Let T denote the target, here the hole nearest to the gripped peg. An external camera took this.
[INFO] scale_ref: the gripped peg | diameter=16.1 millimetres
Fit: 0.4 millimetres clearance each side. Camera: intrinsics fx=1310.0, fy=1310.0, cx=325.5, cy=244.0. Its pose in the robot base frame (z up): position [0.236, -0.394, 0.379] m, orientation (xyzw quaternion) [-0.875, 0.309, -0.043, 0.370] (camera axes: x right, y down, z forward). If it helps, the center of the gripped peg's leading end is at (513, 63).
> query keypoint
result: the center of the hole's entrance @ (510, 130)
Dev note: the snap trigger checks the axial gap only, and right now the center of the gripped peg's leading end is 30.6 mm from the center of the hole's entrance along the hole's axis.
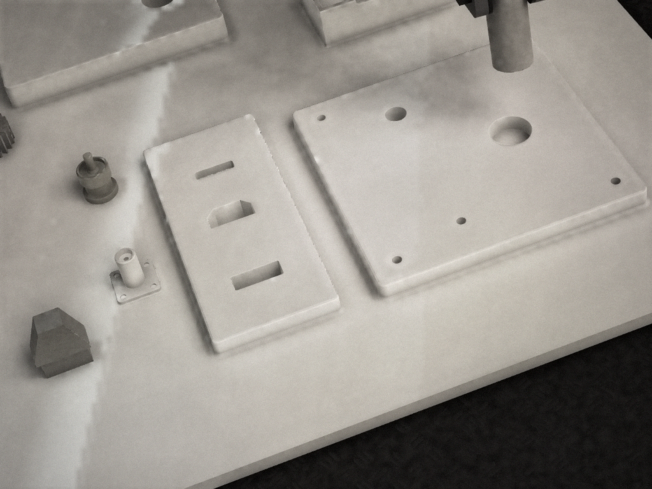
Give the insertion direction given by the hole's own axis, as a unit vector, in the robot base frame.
[0.00, 0.00, -1.00]

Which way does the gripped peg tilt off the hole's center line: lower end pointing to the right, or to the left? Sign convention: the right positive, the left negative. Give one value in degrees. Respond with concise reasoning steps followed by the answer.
Lower end at (513, 63)
20 mm back along its center line: (507, 16)
If it were straight, that would be at (510, 22)
The difference has a component of 2.6 px to the left
At about 2.65 px/mm, that's 2.6 / 2.65 = 1.0 mm
Its upper end leans asin(1.0 / 20) = 3° that way, so its lower end points to the right
Answer: 3

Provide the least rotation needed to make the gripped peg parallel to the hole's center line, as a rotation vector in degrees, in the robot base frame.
[12, -6, 0]

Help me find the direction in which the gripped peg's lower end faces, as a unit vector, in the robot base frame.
[-0.10, -0.20, -0.97]

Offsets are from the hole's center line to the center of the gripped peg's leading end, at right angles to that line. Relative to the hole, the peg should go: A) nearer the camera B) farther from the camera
A

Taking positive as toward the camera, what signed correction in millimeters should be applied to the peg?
+5.1 mm

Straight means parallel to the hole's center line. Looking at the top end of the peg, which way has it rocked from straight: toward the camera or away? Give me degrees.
Away from the camera, 13°

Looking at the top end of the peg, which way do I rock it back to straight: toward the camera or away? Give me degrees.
Toward the camera, 13°

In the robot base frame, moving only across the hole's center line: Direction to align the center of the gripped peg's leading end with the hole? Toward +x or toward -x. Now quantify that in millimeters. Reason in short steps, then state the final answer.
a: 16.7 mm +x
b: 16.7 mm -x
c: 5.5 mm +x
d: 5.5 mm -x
Move to the right ≈ -3.0 mm, along [0.78, -0.62, 0.00]
Move away from the viewer ≈ -5.1 mm, along [0.62, 0.78, 0.00]
x: -3.0 × 0.78 + -5.1 × 0.62 = -5.5 mm
Answer: d

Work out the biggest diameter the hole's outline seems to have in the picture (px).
43 px

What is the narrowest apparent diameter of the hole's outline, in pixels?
29 px

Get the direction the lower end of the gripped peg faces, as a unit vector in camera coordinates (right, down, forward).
[0.19, 0.82, 0.55]

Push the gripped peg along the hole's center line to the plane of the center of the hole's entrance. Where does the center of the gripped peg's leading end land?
(516, 121)
